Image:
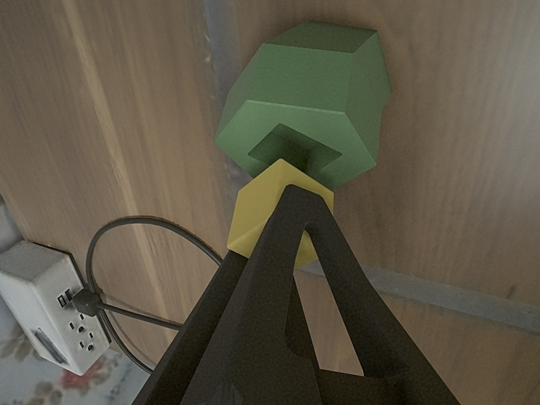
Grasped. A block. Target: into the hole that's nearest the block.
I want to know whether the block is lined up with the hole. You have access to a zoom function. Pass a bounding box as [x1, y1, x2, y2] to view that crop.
[220, 70, 420, 270]
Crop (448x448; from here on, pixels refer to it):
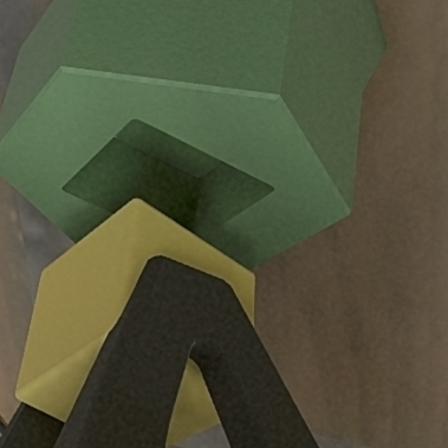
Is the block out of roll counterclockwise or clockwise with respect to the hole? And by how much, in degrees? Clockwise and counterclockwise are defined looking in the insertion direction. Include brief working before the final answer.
Across its leading end, its midline runs from (85, 233) to (203, 306)
Matched to the hole, that would run from (79, 239) to (210, 301)
So it's rolled about 8° clockwise
=> 8 deg clockwise
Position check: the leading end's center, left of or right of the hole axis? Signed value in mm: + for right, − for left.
-0.1
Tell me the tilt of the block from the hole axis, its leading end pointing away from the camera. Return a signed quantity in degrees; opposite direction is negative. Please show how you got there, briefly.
If it were straight, the block would be seen about 63° from end-on
It's seen about 50° from end-on
Its back end leans 63 - 50 = 13° closer to the camera, so its leading end points farther from the camera
=> 13
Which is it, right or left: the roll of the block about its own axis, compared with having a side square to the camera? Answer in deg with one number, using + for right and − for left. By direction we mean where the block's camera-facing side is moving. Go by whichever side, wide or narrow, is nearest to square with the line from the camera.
36
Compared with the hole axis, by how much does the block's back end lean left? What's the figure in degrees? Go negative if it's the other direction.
-3
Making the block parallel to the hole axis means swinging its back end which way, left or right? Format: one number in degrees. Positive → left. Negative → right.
3
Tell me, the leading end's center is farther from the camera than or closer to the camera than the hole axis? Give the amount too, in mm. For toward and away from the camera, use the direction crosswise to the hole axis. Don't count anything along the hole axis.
4.1 mm farther
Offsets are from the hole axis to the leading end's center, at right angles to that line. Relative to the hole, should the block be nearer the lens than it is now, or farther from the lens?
Nearer
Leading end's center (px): (146, 271)
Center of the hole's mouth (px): (163, 189)
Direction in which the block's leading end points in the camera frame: [0.12, -0.78, 0.61]
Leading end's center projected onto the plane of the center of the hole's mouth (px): (160, 201)
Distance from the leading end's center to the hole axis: 4.1 mm
